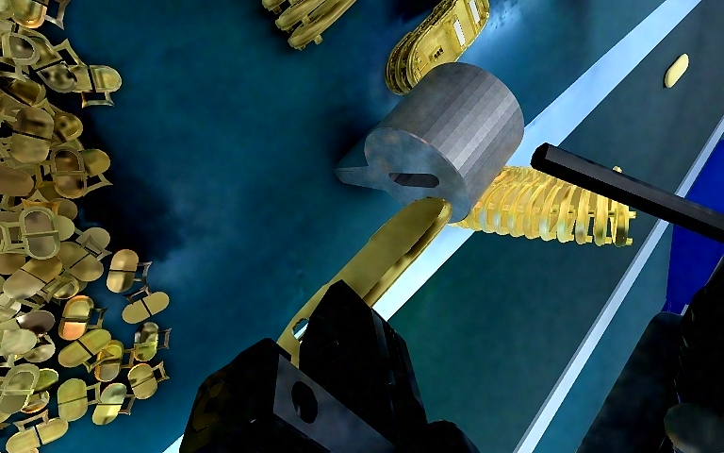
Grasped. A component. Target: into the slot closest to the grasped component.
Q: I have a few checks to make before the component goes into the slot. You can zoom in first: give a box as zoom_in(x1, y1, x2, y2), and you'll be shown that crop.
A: zoom_in(250, 120, 570, 440)
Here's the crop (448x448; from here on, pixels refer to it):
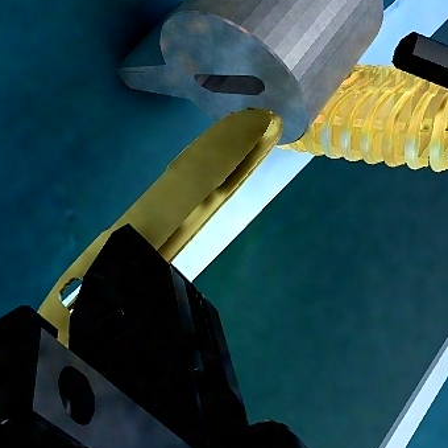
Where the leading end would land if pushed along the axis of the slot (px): (269, 105)
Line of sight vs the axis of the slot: 61°
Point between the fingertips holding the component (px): (132, 242)
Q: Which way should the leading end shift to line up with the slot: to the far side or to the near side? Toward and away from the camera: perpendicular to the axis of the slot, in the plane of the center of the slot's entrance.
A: Far side
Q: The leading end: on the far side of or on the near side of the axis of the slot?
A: Near side
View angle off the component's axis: 63°
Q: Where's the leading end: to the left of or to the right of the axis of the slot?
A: Right
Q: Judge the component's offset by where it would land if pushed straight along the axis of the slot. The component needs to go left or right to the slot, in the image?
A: Left
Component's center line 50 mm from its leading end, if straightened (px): (173, 228)
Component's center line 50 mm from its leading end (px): (163, 220)
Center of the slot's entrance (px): (228, 84)
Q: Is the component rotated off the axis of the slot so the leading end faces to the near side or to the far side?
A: Near side
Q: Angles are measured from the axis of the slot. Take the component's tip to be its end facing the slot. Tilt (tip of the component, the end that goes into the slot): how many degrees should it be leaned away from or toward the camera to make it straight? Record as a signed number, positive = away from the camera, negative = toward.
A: 2°
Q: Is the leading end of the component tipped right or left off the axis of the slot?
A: Right
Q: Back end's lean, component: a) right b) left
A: b
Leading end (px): (265, 111)
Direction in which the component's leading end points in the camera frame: [0.68, -0.68, 0.27]
